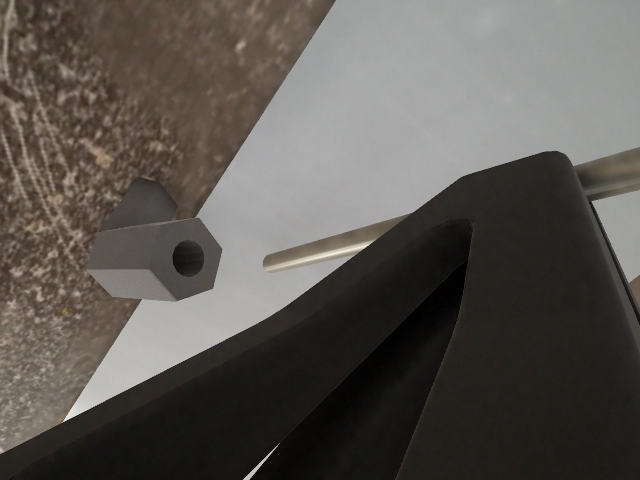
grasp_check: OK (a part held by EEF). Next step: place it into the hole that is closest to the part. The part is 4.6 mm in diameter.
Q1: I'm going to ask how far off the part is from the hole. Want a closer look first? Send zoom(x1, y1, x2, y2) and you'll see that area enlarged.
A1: zoom(80, 110, 360, 390)
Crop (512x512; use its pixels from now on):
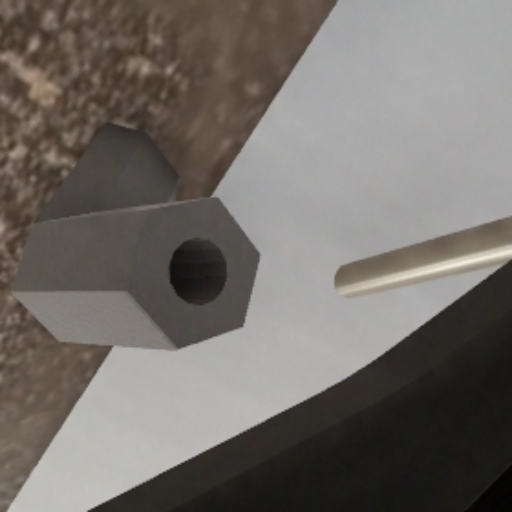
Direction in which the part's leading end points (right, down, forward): [-0.64, 0.18, 0.75]

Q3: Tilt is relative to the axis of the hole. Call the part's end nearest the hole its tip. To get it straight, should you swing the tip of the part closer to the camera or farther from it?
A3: closer

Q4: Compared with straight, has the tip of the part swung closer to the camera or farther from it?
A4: farther

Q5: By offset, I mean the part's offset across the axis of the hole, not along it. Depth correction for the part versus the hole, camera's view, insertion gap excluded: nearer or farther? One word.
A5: nearer

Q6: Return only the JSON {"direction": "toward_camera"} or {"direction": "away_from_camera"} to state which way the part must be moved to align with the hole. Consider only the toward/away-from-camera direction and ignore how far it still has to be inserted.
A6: {"direction": "toward_camera"}
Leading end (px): [345, 282]

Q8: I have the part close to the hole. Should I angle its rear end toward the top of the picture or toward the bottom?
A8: Bottom

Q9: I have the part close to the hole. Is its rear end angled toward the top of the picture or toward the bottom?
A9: Top
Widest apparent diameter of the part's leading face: 36 px
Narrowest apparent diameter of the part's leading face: 29 px
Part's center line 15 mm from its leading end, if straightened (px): [436, 281]
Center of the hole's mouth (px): [199, 271]
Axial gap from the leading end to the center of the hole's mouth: 26.6 mm
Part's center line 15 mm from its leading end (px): [417, 263]
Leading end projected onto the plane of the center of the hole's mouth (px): [220, 284]
